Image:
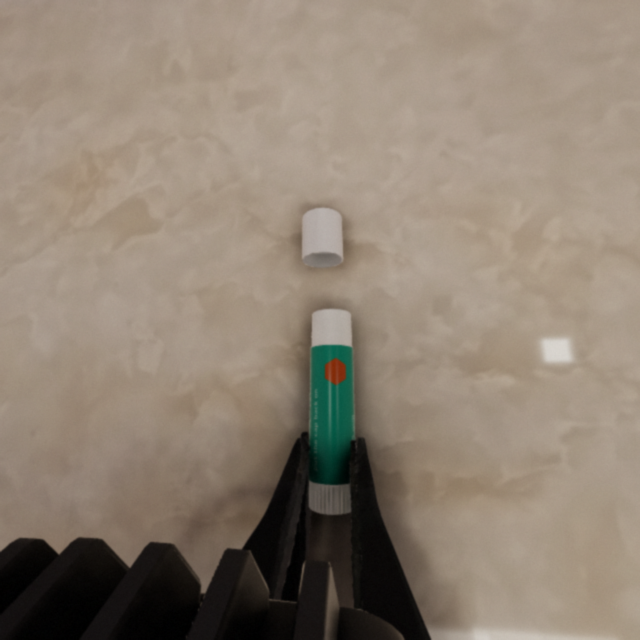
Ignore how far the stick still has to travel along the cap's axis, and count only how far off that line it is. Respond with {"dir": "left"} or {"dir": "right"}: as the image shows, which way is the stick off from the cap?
{"dir": "right"}

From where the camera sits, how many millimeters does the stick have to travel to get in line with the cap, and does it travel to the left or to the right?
3.7 mm, to the left

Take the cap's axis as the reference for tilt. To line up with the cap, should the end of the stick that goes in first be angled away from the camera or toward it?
toward

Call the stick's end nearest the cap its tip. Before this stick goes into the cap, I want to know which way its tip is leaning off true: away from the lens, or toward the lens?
Away from the lens

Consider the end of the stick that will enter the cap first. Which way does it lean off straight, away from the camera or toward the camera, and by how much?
Away from the camera, 4°
